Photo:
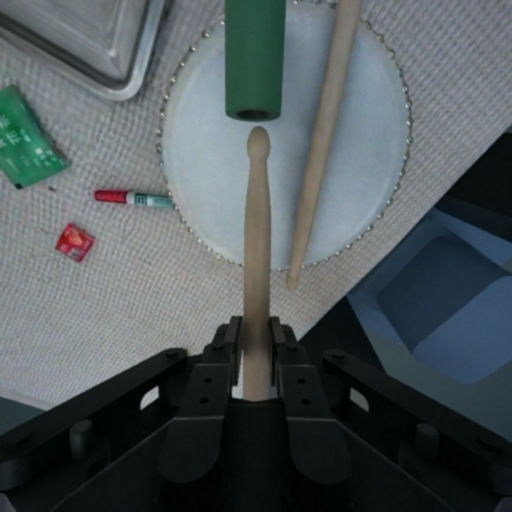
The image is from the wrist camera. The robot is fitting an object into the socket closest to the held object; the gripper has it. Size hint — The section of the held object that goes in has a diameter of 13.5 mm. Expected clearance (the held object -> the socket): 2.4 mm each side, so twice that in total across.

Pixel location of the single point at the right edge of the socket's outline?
(269, 115)
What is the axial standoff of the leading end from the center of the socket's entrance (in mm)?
6.0 mm
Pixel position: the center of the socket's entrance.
(253, 115)
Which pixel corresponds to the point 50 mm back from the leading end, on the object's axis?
(257, 217)
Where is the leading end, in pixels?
(258, 127)
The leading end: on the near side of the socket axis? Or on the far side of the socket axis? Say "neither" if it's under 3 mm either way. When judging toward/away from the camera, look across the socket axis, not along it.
neither
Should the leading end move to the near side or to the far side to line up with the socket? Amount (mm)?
Near side, 0.1 mm
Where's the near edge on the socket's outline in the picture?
(253, 110)
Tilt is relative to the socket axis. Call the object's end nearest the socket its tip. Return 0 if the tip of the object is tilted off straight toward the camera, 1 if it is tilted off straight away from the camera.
1
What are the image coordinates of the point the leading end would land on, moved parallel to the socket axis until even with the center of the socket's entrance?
(259, 115)
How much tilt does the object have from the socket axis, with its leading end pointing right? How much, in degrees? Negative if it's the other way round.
-1
